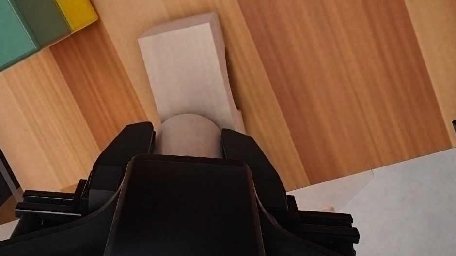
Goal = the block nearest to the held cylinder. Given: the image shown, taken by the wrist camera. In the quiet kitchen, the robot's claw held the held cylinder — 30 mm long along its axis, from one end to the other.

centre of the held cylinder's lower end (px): [188, 144]
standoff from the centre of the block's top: 3.7 mm

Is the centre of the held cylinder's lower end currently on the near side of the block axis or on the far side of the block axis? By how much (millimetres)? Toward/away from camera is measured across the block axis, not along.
14.8 mm to the far side

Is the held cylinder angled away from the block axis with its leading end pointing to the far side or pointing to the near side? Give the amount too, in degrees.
3 degrees to the near side
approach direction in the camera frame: [0.19, -0.29, 0.94]
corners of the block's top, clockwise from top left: [136, 38], [209, 21], [245, 168], [175, 179]
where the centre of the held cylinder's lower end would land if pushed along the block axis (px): [190, 140]
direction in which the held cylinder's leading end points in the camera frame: [0.07, -0.40, 0.92]
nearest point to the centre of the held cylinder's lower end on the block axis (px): [190, 108]
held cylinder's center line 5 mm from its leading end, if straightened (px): [186, 150]

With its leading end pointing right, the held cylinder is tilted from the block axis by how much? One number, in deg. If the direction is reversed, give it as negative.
-9

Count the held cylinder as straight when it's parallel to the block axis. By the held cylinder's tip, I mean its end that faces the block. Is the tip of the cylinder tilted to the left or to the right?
The tip is tilted to the left.
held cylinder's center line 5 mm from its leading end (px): [188, 151]
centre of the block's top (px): [191, 104]
